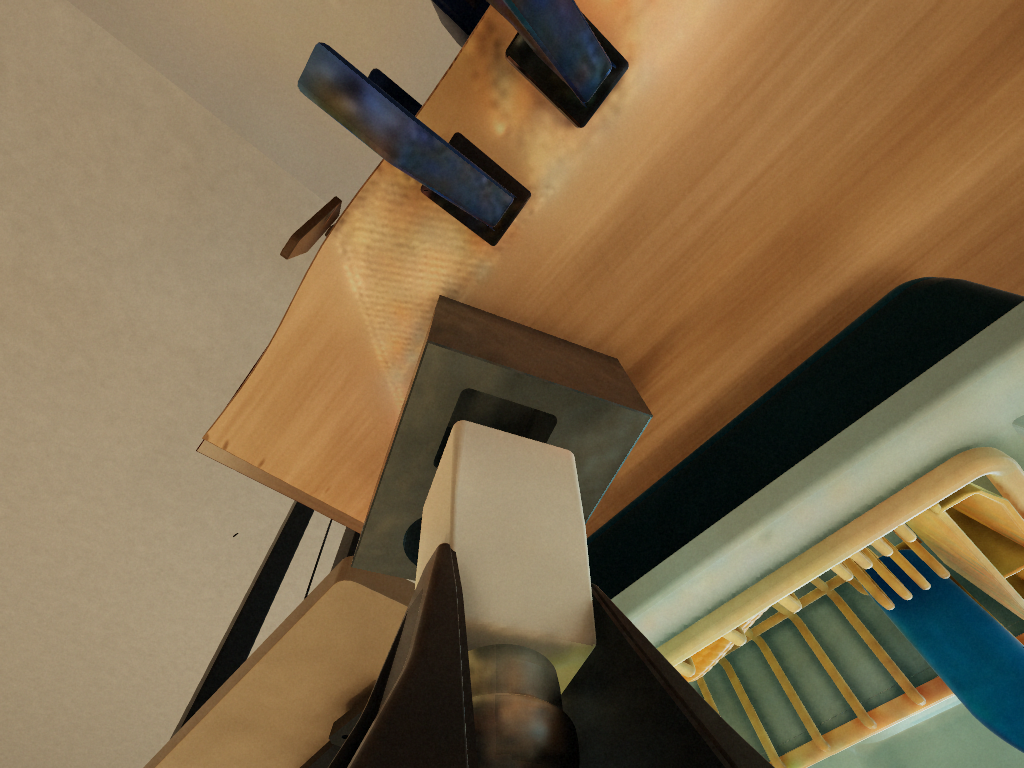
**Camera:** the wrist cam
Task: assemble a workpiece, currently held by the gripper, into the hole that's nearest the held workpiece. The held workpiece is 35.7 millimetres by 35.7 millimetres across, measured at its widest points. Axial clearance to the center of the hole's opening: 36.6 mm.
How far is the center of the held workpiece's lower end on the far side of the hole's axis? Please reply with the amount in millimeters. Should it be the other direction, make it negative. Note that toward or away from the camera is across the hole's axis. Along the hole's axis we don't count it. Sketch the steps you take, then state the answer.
Leading end at (496, 481), hole at (494, 442)
Gap along the axis ≈ 36.6 mm
Pushed straight in, it lands at (493, 415)
Its miss has a component of 26.5 px toward the camera
Scale that way ≈ 2.27 px/mm
Offset = 26.5 / 2.27 = 11.7 mm
=> -11.7
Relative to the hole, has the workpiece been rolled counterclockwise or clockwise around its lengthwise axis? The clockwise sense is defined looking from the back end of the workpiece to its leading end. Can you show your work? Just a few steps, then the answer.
Across its leading end, its midline runs from (437, 466) to (553, 496)
Matched to the hole, that would run from (438, 465) to (552, 498)
So it's rolled about 2° counterclockwise
=> Counterclockwise
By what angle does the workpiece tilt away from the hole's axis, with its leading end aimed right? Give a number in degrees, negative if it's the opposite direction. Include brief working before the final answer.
Leading end at (496, 481)
50 mm back along its center line: (498, 648)
If it were straight, that would be at (504, 649)
The difference has a component of 5.7 px left
At about 5.11 px/mm, that's 5.7 / 5.11 = 1.1 mm
Its back end leans asin(1.1 / 50) = 1° that way, so its leading end points right
=> 1
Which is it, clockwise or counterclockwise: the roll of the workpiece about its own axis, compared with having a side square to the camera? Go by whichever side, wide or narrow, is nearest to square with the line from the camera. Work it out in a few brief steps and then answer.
Across its leading end, its midline runs from (437, 466) to (553, 496)
Square to the camera, that would run from (435, 483) to (557, 480)
So it's rolled about 20° clockwise
=> Clockwise
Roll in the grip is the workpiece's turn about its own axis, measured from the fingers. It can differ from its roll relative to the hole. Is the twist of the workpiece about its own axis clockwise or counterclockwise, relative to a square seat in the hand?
Counterclockwise
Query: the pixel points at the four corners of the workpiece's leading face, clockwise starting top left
(456, 415), (577, 450), (531, 538), (421, 511)
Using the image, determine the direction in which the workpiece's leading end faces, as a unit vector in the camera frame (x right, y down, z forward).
[-0.04, -0.46, 0.89]
